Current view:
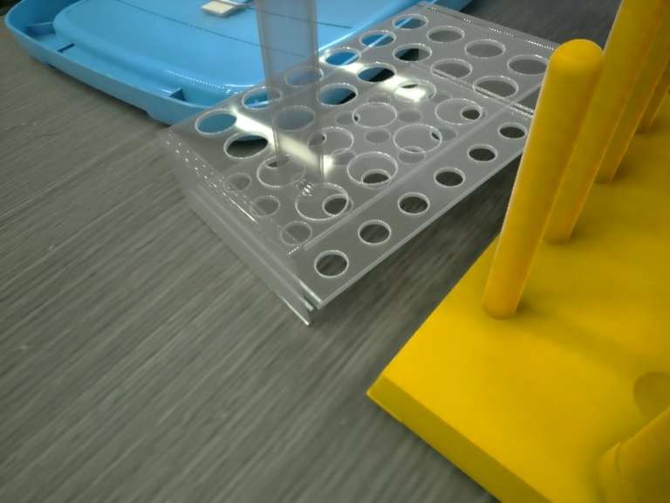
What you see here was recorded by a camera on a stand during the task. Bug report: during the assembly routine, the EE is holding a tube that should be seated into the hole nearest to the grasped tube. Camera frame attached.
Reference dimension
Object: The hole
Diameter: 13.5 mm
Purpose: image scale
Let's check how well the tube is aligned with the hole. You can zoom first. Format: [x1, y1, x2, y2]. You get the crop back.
[190, 30, 420, 260]
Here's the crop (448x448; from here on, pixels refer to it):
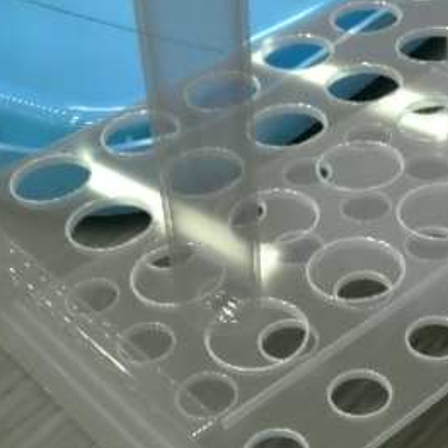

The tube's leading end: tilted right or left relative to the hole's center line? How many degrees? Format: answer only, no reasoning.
left, 4°

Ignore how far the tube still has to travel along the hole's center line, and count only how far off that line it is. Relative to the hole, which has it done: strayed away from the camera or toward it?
away

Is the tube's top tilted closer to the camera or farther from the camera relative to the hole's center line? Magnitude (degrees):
farther, 3°

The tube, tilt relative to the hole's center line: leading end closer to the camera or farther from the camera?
closer
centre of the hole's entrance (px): (256,331)
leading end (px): (221,326)
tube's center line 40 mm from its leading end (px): (193,32)
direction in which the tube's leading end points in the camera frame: [0.02, 0.69, 0.73]
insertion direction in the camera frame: [0.09, 0.64, 0.76]
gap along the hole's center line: 1.0 mm
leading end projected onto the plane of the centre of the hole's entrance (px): (222,331)
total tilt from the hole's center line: 5°
